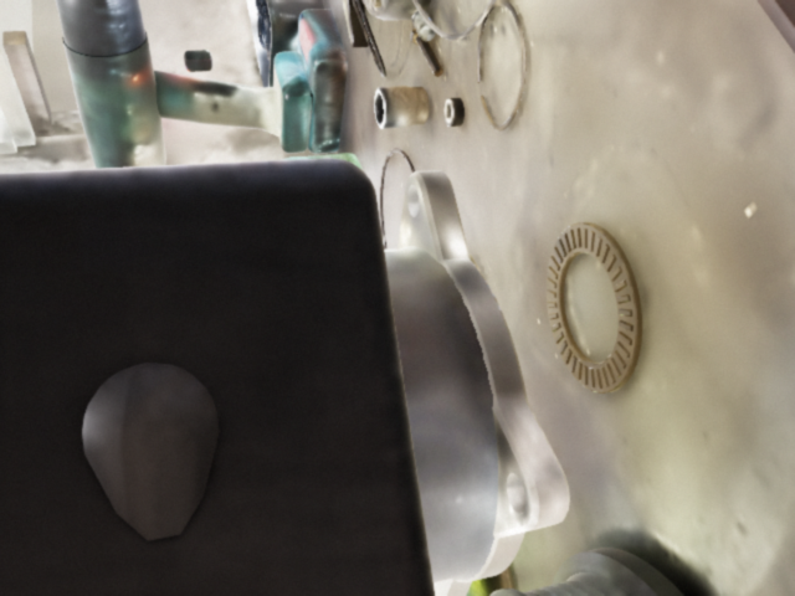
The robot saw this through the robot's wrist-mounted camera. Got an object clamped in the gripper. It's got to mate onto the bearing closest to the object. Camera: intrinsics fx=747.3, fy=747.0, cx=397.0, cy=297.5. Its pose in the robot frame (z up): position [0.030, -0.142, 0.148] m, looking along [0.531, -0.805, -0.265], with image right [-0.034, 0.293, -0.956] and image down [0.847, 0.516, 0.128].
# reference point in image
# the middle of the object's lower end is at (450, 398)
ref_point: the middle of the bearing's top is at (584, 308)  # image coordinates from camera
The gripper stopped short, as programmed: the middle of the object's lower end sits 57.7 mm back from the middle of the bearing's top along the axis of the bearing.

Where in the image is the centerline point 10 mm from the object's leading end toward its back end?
(425, 402)

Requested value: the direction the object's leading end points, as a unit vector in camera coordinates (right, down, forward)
[0.94, -0.10, 0.32]

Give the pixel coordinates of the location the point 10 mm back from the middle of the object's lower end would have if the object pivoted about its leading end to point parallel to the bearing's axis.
(424, 403)

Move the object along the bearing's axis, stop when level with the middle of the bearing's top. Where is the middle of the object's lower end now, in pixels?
(590, 374)

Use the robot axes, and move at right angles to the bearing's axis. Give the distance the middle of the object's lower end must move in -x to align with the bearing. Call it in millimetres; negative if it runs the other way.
22.5

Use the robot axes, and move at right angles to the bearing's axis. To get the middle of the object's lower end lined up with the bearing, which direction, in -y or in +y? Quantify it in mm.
-y, 12.4 mm

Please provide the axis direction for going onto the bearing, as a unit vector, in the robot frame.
[0.00, 0.00, -1.00]

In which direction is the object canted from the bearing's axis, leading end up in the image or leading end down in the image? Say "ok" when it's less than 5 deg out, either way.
ok

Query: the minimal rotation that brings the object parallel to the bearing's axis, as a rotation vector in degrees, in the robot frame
[2, 3, 0]

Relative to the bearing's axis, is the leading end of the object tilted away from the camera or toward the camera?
Away

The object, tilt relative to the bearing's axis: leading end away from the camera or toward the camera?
Away

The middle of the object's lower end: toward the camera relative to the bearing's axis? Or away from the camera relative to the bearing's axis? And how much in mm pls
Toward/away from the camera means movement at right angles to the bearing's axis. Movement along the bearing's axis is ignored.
Away, 4.6 mm

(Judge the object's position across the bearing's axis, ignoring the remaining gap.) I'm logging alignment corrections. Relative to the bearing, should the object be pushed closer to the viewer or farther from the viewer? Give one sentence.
It should be pushed closer to the viewer.

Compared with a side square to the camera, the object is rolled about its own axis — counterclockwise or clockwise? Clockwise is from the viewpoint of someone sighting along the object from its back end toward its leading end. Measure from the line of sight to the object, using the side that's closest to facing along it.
Counterclockwise

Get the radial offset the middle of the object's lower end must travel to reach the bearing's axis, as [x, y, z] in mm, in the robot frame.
[-22.5, -12.4, 0.0]

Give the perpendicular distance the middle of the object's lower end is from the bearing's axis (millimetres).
25.7 mm

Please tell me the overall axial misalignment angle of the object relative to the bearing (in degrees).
4 deg
